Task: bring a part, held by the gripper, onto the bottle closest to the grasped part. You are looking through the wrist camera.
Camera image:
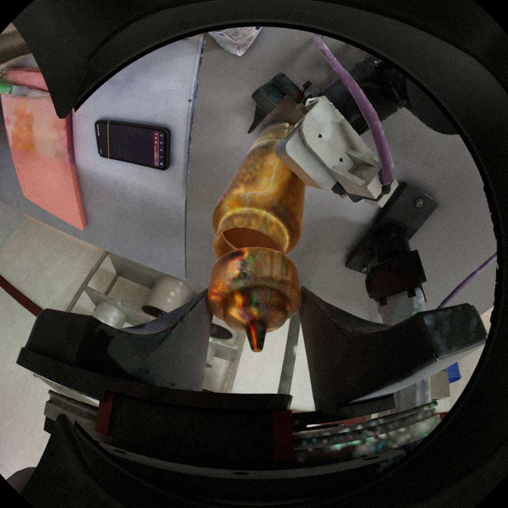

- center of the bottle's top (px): (247, 254)
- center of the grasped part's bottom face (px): (254, 279)
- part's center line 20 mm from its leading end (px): (254, 304)
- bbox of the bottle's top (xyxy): [212, 226, 283, 277]
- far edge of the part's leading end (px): (247, 303)
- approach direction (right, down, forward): [0.21, -0.72, 0.66]
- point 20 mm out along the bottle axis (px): (240, 277)
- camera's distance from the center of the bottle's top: 16.1 cm
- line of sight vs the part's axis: 50°
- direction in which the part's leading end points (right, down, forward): [-0.02, -0.69, 0.72]
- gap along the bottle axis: 18.1 mm
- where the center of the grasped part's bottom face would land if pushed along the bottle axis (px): (259, 258)
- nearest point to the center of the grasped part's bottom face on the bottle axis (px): (240, 274)
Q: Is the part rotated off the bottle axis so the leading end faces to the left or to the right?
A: left
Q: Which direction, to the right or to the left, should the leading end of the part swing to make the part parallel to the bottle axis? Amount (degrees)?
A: right, 12°
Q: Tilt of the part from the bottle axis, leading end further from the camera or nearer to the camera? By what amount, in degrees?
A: further, 6°
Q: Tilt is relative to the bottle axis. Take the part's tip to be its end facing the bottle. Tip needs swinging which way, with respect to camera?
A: Toward the camera.
